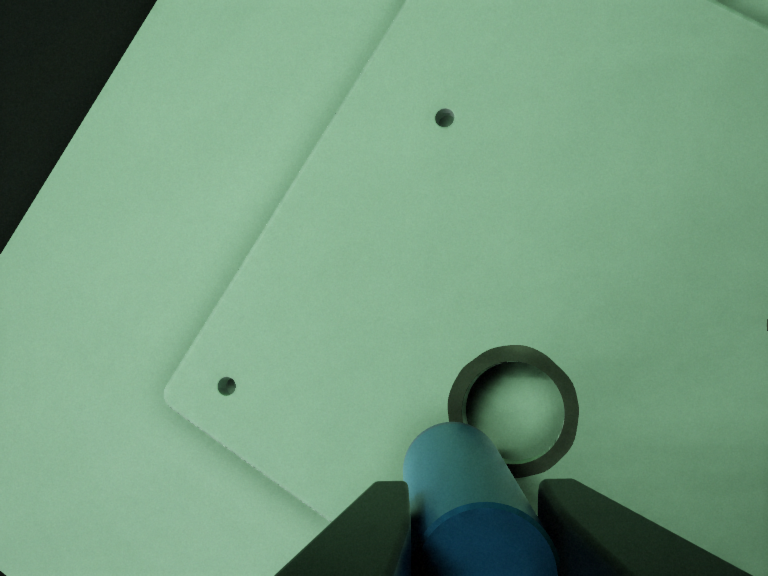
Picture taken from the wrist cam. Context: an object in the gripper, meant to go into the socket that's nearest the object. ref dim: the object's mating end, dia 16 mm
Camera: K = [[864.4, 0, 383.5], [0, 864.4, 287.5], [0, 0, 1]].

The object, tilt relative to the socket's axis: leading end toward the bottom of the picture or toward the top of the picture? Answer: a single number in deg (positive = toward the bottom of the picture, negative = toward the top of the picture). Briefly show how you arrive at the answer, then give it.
Leading end at [452, 470]
30 mm back along its center line: [468, 523]
If it were straight, that would be at [425, 495]
The difference has a component of 27.6 px toward the bottom of the picture
At about 7.99 px/mm, that's 27.6 / 7.99 = 3.5 mm
Its rear end leans asin(3.5 / 30) = 7° that way, so its leading end points toward the top of the picture
=> -7

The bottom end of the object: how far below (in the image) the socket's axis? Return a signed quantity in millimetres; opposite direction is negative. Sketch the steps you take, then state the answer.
Leading end at [452, 470], socket at [512, 412]
Gap along the axis ≈ 5.7 mm
Pushed straight in, it lands at [456, 466]
Its miss has a component of 55.0 px toward the bottom of the picture
Scale that way ≈ 6.03 px/mm
Offset = 55.0 / 6.03 = 9.1 mm
=> 9.1

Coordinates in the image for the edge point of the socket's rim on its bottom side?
[513, 464]

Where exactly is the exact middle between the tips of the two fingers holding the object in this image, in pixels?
[461, 523]

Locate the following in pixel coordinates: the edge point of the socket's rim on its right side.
[564, 413]

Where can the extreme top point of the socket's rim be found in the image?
[511, 360]

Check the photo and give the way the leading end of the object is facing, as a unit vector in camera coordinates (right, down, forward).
[0.01, -0.01, 1.00]

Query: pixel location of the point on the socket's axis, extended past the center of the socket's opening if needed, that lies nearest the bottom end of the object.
[510, 414]

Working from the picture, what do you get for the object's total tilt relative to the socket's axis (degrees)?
12°
